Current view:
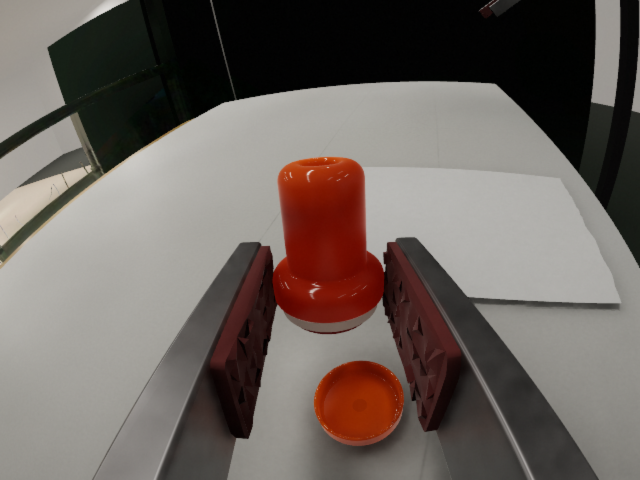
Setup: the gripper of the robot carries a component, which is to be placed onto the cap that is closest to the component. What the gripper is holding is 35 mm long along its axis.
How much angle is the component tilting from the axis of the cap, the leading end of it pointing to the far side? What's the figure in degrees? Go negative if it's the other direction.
-13
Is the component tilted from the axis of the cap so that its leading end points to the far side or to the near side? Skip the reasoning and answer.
Near side
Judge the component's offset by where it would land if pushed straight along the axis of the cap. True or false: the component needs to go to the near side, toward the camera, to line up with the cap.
True
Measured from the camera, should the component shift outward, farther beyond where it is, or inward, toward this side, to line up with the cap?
Inward
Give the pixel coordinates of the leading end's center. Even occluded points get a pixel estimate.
(330, 307)
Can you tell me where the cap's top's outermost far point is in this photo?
(350, 360)
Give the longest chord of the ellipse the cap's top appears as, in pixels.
91 px
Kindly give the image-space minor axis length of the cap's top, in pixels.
80 px
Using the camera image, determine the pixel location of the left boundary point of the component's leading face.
(286, 312)
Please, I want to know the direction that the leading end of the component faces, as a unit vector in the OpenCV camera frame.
[0.07, 0.91, 0.41]
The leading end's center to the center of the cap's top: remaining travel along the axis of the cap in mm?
24 mm
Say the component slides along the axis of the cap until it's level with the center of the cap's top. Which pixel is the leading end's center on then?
(341, 357)
